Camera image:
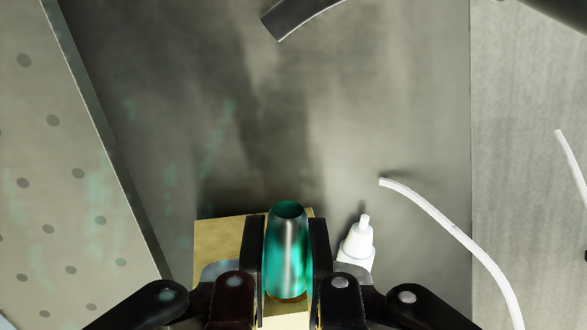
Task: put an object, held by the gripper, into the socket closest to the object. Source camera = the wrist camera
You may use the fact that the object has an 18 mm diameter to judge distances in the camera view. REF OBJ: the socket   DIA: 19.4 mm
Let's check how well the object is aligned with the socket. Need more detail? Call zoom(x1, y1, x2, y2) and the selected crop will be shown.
zoom(210, 190, 350, 330)
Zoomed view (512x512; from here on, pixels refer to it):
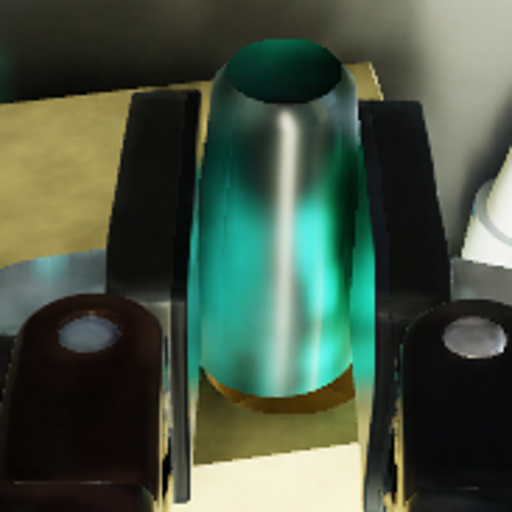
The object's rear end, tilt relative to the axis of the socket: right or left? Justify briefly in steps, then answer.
Leading end at (275, 334)
30 mm back along its center line: (276, 104)
If it were straight, that would be at (265, 103)
The difference has a component of 10.7 px right
At about 10.33 px/mm, that's 10.7 / 10.33 = 1.0 mm
Its rear end leans asin(1.0 / 30) = 2° that way, so its leading end points left
So: right
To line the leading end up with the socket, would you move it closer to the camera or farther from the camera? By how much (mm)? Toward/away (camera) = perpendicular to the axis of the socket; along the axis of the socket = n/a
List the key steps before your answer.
Leading end at (275, 334), socket at (292, 347)
Gap along the axis ≈ 1.9 mm
Pushed straight in, it lands at (276, 347)
Its miss has a component of 0.7 px farther from the camera
Scale that way ≈ 6.74 px/mm
Offset = 0.7 / 6.74 = 0.1 mm
So: closer, 0.1 mm
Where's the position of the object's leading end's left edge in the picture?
(190, 336)
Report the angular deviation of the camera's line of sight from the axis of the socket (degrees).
46°
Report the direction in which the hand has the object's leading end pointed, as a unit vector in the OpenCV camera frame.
[-0.01, 0.86, 0.51]
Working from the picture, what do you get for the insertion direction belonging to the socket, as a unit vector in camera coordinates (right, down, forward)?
[0.02, 0.87, 0.50]
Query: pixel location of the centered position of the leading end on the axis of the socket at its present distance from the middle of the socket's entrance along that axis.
(292, 334)
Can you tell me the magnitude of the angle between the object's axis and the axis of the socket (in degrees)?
2°
